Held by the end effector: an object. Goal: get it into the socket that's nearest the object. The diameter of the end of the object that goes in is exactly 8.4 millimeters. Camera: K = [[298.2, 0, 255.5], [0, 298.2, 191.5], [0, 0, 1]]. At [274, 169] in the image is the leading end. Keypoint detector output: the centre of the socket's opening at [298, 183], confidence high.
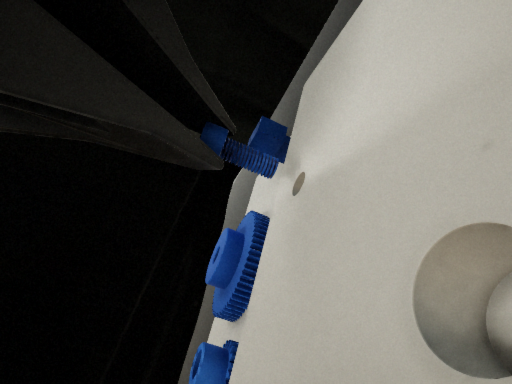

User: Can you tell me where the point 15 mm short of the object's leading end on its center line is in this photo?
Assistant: [235, 153]

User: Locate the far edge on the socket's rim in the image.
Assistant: [294, 182]

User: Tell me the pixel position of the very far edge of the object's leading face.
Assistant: [271, 168]

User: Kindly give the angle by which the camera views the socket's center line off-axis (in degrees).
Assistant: 72

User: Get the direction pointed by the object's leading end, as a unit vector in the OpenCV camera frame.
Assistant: [0.92, 0.35, 0.19]

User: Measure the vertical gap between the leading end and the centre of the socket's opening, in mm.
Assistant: 9.0

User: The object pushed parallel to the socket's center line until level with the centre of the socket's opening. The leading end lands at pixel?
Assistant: [296, 178]

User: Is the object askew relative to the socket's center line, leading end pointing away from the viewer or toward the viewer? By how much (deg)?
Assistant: 0°

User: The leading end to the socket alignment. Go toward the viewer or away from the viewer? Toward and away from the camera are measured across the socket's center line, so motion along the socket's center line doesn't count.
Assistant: Toward

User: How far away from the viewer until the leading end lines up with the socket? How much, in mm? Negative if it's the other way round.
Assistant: -4.8
